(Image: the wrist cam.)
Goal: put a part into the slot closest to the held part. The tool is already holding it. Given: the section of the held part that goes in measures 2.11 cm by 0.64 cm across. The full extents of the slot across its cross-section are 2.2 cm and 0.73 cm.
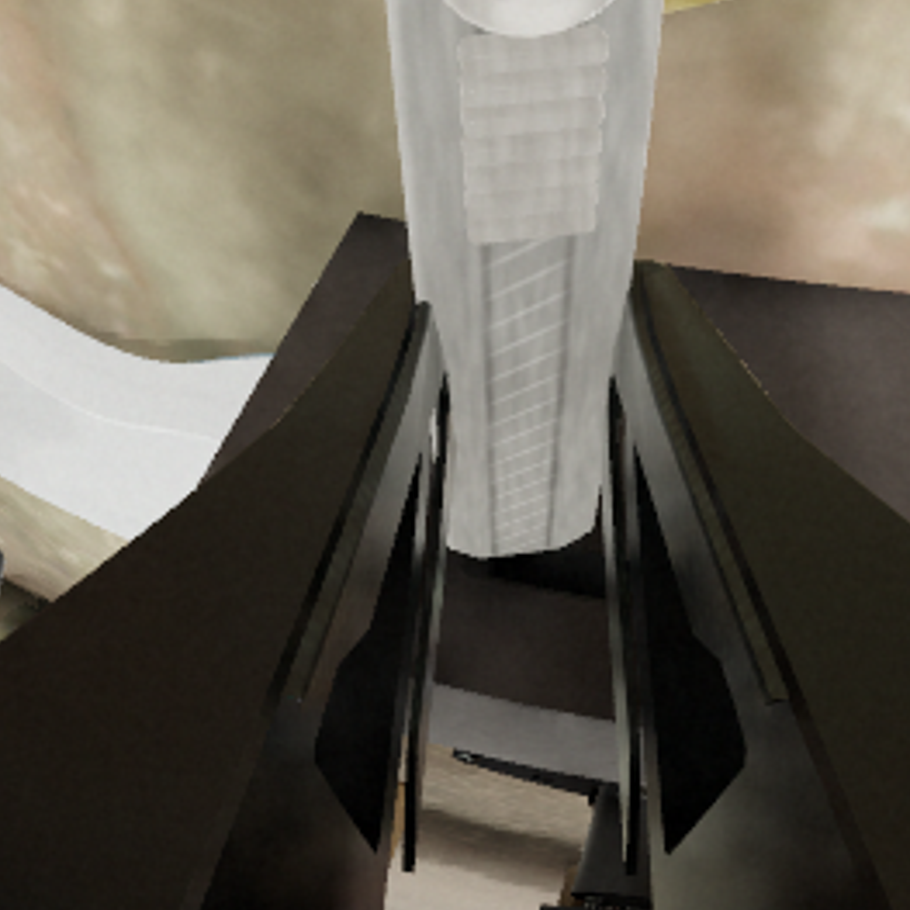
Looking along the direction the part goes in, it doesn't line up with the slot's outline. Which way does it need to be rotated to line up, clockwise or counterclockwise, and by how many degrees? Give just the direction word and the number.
clockwise 23

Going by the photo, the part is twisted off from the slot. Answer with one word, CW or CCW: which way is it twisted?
CCW

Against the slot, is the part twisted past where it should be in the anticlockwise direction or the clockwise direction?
anticlockwise

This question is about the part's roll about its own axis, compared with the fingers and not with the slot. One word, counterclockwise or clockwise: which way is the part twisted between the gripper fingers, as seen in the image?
counterclockwise

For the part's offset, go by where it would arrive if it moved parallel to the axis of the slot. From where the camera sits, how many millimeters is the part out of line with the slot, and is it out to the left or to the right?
5.8 mm, to the left

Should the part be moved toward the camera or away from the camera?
toward the camera

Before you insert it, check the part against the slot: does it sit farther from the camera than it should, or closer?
Farther

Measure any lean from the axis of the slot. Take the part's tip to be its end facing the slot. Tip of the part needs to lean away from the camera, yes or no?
No

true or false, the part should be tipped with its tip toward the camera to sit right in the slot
true
